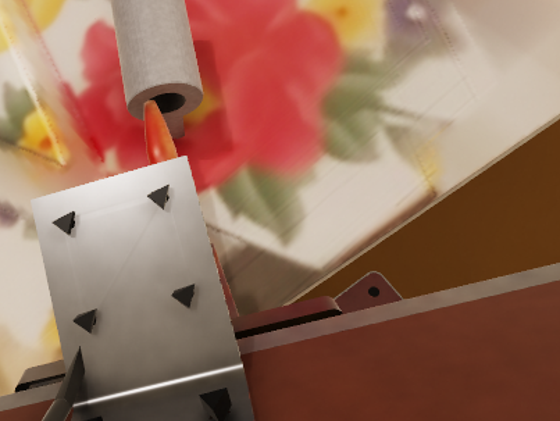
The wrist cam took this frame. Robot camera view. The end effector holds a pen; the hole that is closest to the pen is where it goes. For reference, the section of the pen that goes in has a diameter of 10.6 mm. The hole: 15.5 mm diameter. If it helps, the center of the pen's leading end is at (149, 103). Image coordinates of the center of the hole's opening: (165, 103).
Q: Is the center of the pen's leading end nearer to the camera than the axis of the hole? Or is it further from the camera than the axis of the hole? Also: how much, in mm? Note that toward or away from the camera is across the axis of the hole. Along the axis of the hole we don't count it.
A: 5 mm nearer
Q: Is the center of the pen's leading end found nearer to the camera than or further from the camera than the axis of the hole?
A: Nearer
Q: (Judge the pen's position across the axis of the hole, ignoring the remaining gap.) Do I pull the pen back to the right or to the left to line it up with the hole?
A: right
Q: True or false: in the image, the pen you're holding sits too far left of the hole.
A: True
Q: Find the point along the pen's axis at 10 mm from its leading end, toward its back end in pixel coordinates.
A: (155, 127)
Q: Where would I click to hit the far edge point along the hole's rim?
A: (166, 113)
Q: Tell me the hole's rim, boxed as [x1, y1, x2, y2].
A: [145, 92, 185, 113]
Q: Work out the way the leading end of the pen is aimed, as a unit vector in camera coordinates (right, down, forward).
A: [-0.22, -0.94, 0.27]
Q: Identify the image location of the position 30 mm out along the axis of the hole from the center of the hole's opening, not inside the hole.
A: (178, 176)
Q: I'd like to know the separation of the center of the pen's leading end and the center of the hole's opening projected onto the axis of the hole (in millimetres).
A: 1
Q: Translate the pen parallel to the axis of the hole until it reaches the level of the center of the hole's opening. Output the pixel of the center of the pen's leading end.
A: (149, 100)
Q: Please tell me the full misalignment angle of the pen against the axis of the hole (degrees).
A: 4.2
